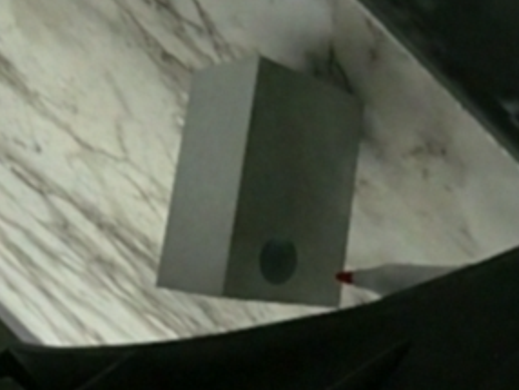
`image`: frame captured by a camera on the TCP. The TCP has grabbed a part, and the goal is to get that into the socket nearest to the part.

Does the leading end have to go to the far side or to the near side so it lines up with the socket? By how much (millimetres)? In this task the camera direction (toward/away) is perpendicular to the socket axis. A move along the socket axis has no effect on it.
near side, 6.0 mm
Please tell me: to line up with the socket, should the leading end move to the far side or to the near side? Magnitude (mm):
near side, 6.0 mm
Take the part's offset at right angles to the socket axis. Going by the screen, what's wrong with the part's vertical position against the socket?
It's low
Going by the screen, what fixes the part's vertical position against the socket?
Bring it higher
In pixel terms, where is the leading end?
[336, 276]
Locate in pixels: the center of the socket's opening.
[278, 260]
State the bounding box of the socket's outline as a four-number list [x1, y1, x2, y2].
[259, 236, 297, 285]
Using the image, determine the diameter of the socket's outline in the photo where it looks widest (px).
50 px
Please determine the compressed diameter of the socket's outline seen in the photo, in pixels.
37 px
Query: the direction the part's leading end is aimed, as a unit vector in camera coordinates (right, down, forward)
[-0.72, 0.05, 0.69]
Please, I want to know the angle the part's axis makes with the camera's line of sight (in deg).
46°
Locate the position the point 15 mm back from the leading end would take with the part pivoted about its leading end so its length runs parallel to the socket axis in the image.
[383, 281]
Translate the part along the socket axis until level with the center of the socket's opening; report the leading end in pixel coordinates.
[295, 272]
